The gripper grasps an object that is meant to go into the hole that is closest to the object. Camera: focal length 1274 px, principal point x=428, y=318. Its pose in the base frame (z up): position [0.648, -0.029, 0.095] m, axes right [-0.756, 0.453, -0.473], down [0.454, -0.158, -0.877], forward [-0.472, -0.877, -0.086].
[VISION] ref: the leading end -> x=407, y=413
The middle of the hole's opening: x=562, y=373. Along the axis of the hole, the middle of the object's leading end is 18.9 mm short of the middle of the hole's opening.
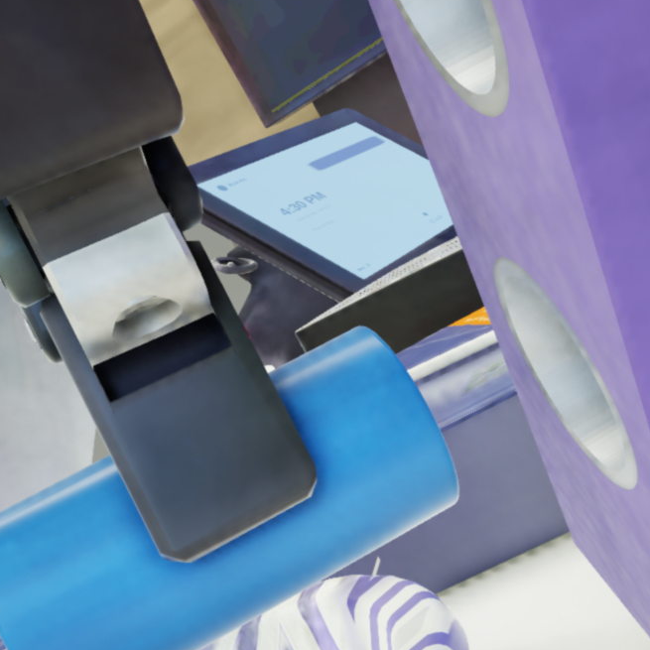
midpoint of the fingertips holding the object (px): x=249, y=538
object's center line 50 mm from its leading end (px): x=86, y=591
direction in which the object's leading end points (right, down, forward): [0.85, -0.45, 0.26]
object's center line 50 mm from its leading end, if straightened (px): x=93, y=592
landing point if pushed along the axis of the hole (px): x=520, y=350
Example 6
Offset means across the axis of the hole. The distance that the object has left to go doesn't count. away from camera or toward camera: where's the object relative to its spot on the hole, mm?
away from camera, 16.5 mm
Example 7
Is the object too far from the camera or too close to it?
Too far from the camera, by 16.5 mm.
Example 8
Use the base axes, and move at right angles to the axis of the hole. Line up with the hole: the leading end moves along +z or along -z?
-z
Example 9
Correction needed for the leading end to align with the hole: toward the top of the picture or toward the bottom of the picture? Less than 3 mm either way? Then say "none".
down
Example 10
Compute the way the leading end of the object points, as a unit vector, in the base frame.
[-0.97, 0.23, -0.03]
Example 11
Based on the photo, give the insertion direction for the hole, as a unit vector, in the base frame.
[-0.94, 0.34, 0.00]
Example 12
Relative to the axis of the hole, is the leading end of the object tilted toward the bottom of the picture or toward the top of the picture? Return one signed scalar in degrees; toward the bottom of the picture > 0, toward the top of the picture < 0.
1
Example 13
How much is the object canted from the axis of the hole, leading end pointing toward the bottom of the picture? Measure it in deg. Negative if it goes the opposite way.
1
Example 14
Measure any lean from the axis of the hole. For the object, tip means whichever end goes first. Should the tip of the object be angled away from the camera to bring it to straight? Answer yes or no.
no
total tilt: 7°
